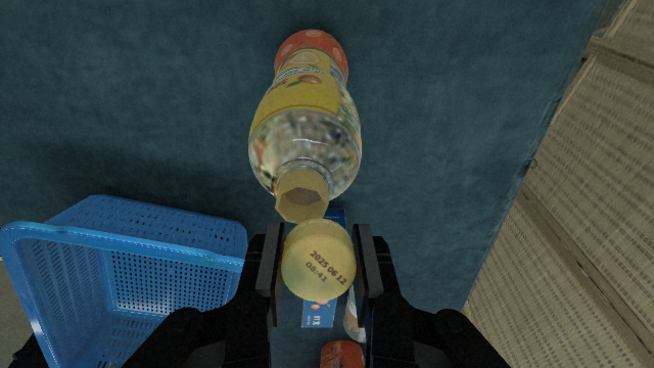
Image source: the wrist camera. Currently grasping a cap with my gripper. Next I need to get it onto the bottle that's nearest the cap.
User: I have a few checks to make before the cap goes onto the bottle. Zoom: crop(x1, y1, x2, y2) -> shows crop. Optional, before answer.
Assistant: crop(230, 120, 420, 310)
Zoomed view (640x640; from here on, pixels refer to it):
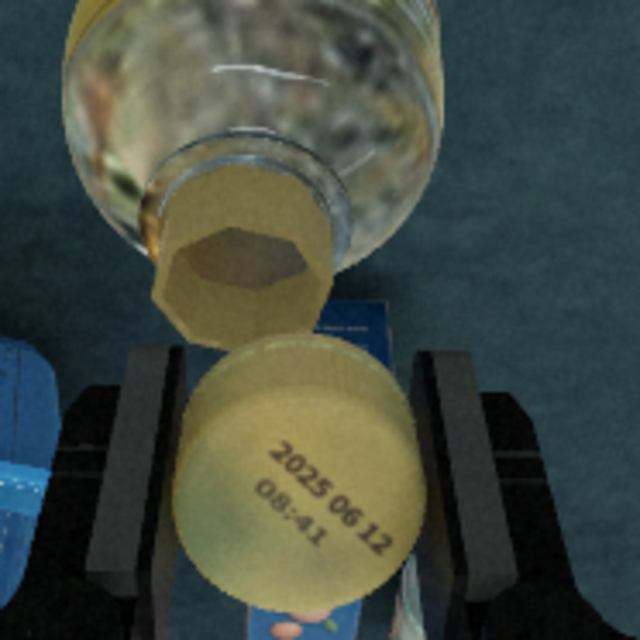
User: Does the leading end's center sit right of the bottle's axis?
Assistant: yes
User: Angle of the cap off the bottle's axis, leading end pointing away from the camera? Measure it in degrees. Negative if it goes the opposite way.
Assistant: 21
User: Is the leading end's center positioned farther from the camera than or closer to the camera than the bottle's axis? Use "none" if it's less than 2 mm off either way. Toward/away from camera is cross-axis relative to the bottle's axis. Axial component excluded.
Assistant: farther
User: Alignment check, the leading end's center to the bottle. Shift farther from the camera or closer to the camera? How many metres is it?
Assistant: 0.0091 m closer
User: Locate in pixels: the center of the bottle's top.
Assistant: (241, 290)
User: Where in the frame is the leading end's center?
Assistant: (298, 440)
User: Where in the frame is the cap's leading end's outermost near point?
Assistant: (302, 331)
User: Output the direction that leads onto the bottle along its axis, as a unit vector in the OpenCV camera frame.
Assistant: [-0.02, -0.60, 0.80]
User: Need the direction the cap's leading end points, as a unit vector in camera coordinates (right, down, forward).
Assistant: [-0.04, -0.28, 0.96]
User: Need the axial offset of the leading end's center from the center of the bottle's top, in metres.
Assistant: 0.0191
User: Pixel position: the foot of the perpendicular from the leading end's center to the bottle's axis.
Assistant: (234, 390)
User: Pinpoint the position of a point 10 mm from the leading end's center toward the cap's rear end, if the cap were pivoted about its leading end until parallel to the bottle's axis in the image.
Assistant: (297, 502)
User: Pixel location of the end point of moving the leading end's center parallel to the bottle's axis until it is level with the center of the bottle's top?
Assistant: (298, 339)
